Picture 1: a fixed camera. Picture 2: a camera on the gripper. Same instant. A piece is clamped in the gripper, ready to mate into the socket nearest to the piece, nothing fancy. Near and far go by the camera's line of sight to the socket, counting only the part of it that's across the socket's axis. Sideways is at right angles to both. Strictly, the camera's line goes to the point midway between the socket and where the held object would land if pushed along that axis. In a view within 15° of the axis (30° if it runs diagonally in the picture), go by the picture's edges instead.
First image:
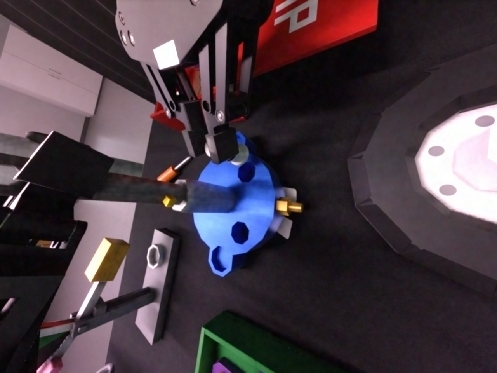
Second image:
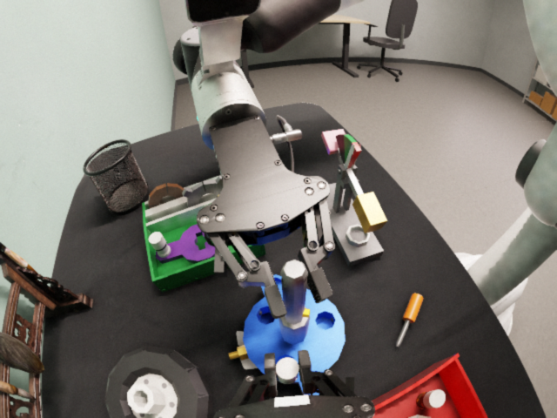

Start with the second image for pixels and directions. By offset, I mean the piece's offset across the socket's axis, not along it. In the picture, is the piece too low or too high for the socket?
It's too low in the picture.

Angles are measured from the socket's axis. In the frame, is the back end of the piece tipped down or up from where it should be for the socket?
up

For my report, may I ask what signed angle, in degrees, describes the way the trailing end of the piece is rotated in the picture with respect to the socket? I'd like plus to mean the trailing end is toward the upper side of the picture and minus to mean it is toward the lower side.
+3°

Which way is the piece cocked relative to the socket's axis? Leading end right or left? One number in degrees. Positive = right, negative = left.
-1
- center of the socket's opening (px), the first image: (246, 172)
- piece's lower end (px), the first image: (241, 155)
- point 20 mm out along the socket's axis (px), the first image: (232, 166)
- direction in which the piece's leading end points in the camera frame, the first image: [0.57, 0.10, 0.82]
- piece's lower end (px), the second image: (287, 374)
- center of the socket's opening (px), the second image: (285, 364)
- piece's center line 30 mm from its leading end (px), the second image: (287, 368)
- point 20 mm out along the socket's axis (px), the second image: (284, 361)
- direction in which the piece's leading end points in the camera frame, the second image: [0.04, 0.72, 0.70]
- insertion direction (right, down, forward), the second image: [0.05, 0.68, 0.73]
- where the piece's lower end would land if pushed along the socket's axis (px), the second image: (287, 376)
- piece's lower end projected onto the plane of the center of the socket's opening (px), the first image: (249, 159)

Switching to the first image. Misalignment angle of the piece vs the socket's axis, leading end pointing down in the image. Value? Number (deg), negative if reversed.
-3
